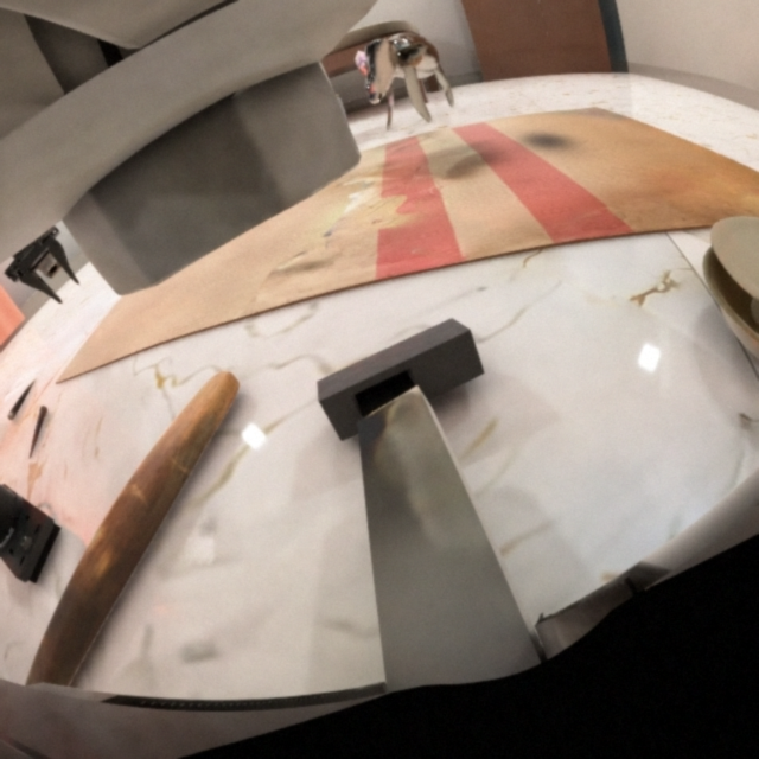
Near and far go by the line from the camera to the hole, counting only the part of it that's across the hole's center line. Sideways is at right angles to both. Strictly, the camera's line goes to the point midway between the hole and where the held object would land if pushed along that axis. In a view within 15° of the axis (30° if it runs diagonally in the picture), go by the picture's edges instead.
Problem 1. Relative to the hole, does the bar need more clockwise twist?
Yes.
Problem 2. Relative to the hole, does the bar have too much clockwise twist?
No.
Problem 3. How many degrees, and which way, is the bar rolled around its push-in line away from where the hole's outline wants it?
9° counterclockwise.
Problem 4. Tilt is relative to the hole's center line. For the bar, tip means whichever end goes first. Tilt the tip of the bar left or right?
Left
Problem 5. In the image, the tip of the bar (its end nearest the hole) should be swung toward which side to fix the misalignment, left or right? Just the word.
left
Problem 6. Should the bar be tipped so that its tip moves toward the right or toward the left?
Its tip should move toward the left.
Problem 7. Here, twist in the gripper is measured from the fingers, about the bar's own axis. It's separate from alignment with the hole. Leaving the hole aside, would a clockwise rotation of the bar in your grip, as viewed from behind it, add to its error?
No
